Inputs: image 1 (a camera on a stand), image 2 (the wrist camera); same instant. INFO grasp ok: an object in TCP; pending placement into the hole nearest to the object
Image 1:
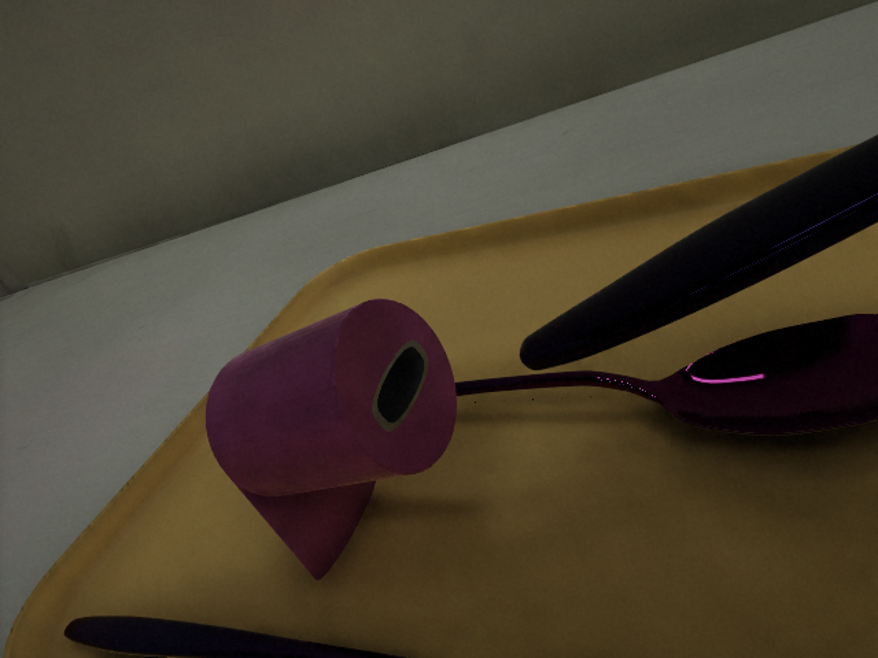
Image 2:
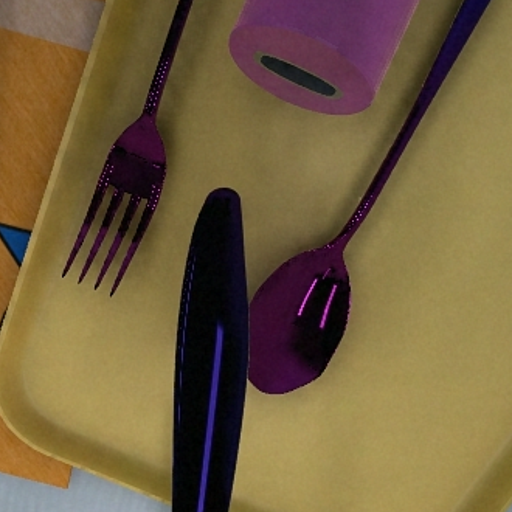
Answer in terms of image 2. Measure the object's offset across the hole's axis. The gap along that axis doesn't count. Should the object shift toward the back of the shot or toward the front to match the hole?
Toward the back
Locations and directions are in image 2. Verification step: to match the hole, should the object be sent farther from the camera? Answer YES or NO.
YES
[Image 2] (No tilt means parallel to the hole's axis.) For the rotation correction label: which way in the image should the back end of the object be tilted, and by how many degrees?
Left, 20°
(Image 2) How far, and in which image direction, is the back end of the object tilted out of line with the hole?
20° to the right
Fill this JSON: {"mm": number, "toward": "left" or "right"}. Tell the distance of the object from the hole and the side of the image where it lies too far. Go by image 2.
{"mm": 5.1, "toward": "left"}
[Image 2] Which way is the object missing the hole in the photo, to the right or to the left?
It's missing it to the left.
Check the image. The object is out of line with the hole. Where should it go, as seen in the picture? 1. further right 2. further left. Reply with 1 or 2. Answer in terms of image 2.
1
